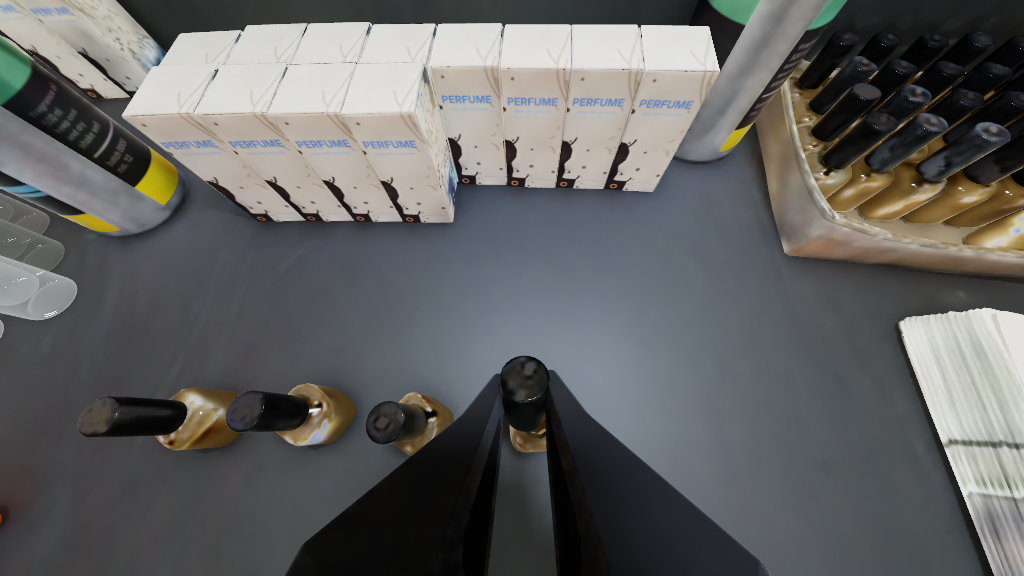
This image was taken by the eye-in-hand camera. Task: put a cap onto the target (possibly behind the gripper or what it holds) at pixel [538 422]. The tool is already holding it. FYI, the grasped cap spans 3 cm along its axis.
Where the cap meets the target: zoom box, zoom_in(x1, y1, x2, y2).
zoom_in(450, 360, 560, 470)
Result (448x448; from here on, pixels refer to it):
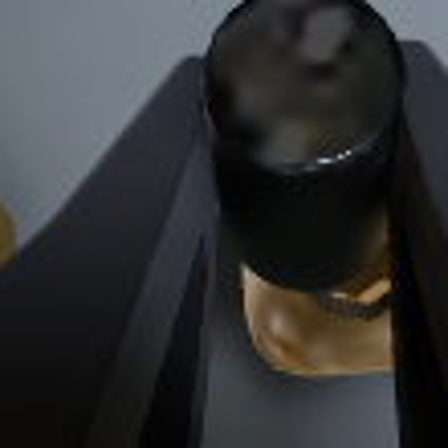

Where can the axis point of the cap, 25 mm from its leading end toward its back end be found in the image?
[304, 95]

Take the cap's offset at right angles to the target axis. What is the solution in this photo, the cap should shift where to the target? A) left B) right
B

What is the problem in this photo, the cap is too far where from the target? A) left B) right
A

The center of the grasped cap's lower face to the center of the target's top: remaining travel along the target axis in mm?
Unclear when looking along the axis: probably 0 to 13 mm. A look from the side would help.

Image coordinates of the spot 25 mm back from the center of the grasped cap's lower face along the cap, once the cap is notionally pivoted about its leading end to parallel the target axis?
[307, 192]

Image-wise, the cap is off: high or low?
High

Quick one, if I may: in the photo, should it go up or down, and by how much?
Down, 4.0 mm

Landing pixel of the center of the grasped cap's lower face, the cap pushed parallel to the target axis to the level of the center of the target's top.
[304, 208]

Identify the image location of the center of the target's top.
[359, 253]

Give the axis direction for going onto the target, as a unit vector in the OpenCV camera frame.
[0.03, 0.40, 0.92]

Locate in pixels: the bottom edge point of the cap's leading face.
[306, 296]

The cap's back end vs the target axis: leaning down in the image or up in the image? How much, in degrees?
up, 17°

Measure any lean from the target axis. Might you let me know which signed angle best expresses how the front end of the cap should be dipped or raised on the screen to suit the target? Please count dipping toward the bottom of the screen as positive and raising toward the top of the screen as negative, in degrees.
-17°

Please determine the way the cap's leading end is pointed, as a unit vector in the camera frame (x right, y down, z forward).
[0.03, 0.64, 0.76]

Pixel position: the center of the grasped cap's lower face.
[305, 206]
